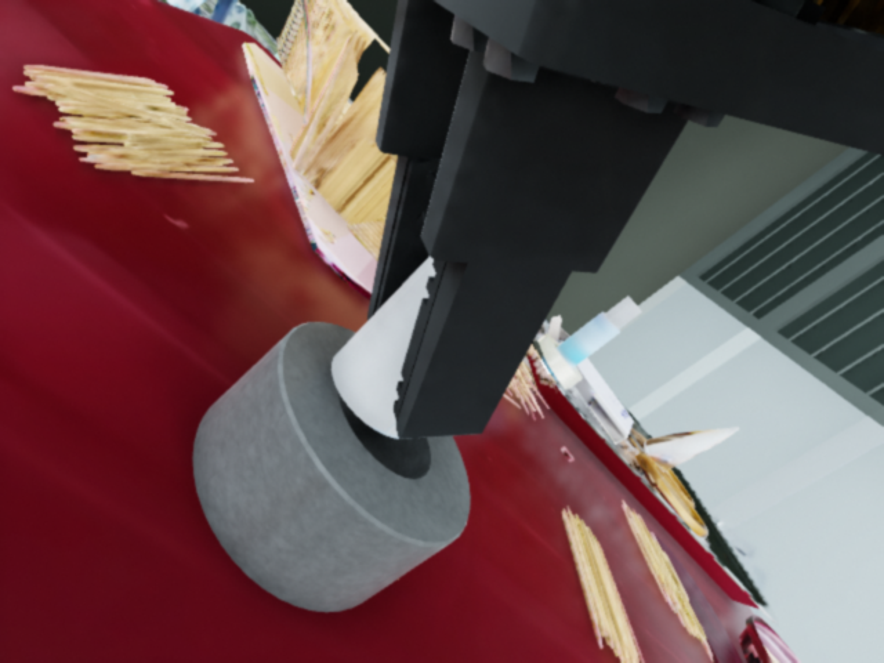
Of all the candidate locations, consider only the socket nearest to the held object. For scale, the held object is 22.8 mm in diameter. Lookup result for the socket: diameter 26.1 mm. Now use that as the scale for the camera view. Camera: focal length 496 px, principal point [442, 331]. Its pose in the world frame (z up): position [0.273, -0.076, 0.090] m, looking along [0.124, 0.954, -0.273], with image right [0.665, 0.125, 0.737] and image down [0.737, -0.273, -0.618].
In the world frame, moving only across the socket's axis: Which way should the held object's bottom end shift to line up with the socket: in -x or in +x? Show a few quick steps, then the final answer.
Move down in the image ≈ 5.7 mm, along [0.99, -0.17, 0.00]
Move away from the camera ≈ -1.6 mm, along [0.17, 0.99, 0.00]
x: 5.7 × 0.99 + -1.6 × 0.17 = 5.4 mm
Answer: +x
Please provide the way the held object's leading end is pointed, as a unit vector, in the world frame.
[0.09, 0.06, -0.99]
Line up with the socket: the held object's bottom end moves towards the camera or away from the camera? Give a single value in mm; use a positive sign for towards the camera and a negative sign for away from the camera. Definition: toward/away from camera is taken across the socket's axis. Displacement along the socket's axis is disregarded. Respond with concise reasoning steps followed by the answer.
Leading end at [377, 392], socket at [386, 420]
Gap along the axis ≈ 1.6 mm
Pushed straight in, it lands at [372, 396]
Its miss has a component of 3.7 px away from the camera
Scale that way ≈ 2.28 px/mm
Offset = 3.7 / 2.28 = 1.6 mm
Answer: 1.6
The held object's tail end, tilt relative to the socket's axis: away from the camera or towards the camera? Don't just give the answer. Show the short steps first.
Leading end at [377, 392]
10 mm back along its center line: [409, 360]
If it were straight, that would be at [413, 362]
The difference has a component of 1.4 px towards the camera
At about 1.82 px/mm, that's 1.4 / 1.82 = 0.8 mm
Its tail end leans asin(0.8 / 10) = 5° that way, so its leading end points away from the camera
Answer: Towards
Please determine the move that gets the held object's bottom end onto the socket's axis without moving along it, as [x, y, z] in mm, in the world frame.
[5.3, -2.5, 0.0]
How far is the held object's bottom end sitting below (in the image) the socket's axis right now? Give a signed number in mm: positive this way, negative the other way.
-5.7
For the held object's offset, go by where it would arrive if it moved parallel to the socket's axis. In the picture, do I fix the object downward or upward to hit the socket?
Fix it downward in the picture.
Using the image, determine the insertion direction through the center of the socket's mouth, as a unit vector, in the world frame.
[0.00, 0.00, -1.00]
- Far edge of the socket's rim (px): [406, 402]
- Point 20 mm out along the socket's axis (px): [461, 360]
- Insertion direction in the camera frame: [-0.74, 0.62, 0.27]
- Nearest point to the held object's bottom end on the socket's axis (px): [392, 416]
